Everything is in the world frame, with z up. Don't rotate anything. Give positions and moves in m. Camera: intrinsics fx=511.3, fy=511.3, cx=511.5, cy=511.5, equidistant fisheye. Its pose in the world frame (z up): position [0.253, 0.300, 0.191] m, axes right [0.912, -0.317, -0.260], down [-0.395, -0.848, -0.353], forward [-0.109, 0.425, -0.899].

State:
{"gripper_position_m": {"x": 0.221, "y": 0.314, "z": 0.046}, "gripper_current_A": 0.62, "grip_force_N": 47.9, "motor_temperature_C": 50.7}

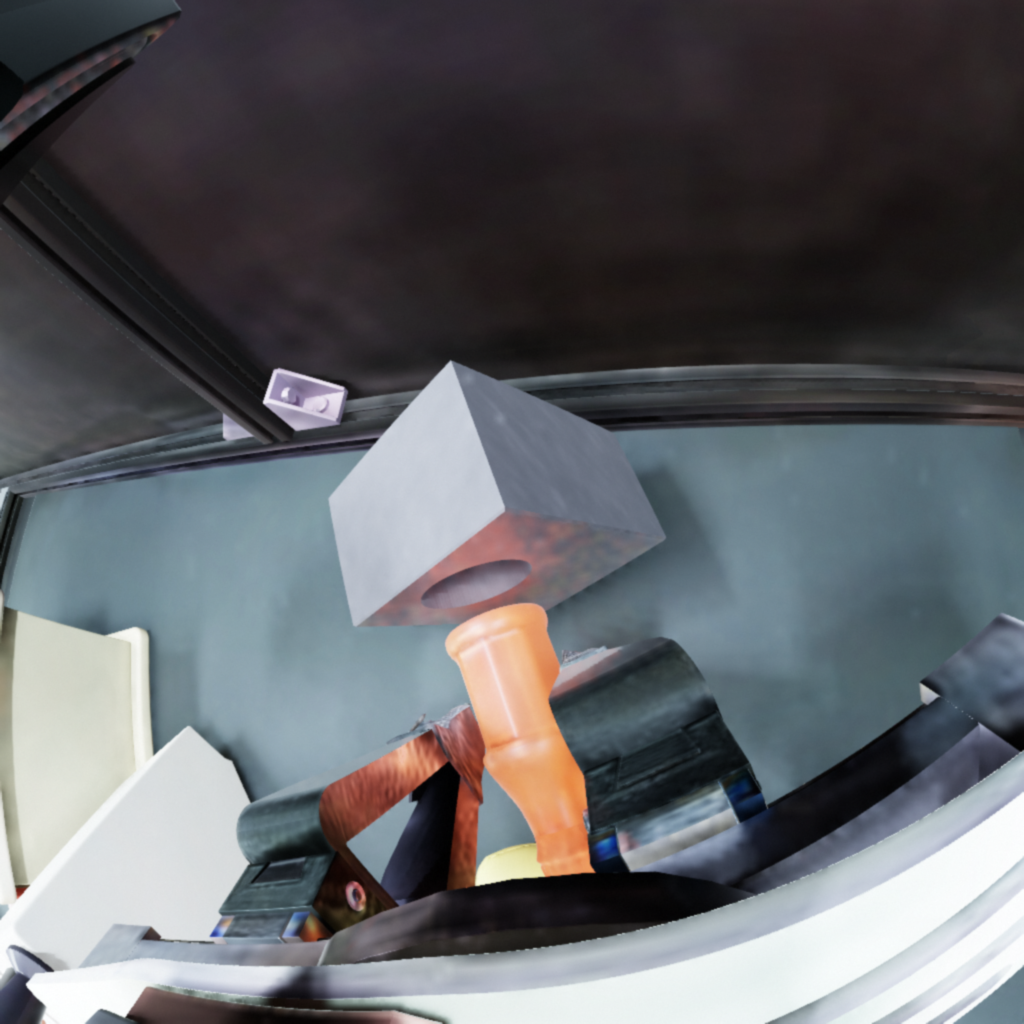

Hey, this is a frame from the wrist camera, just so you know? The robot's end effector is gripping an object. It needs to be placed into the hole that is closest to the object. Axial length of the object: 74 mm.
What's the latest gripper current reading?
0.62 A

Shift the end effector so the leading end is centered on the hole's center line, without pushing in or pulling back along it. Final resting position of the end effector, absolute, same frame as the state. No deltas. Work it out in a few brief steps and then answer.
Now at {"x": 0.221, "y": 0.314, "z": 0.046}
Move by {"x": 0.001, "y": 0.000, "z": 0.011}
x: 0.221 + 0.001 = 0.222
y: 0.314 + 0.000 = 0.314
z: 0.046 + 0.011 = 0.057
Answer: {"x": 0.222, "y": 0.314, "z": 0.057}
